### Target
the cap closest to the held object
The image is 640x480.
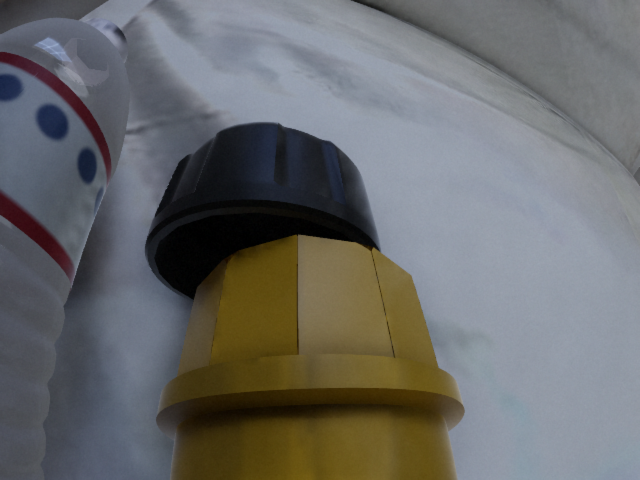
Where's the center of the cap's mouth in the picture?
(262, 278)

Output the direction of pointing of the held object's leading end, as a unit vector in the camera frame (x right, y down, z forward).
[-0.05, -0.66, 0.75]

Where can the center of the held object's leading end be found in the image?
(306, 319)

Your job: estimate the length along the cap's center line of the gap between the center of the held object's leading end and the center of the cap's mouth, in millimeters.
9.3

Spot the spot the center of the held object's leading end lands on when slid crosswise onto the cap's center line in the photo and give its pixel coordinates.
(260, 319)

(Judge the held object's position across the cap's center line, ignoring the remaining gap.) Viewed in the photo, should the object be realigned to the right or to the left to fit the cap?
Left

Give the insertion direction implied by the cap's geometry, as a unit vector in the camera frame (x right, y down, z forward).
[-0.03, -0.84, 0.54]

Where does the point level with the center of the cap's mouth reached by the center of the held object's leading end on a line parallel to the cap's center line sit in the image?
(306, 279)

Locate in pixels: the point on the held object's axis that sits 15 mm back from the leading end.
(309, 386)

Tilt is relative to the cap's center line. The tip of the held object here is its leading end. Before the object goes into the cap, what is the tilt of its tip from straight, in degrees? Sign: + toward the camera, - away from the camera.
-16°

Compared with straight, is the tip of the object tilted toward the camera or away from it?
The tip is tilted 16° away from the camera.

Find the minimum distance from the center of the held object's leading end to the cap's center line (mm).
9.6
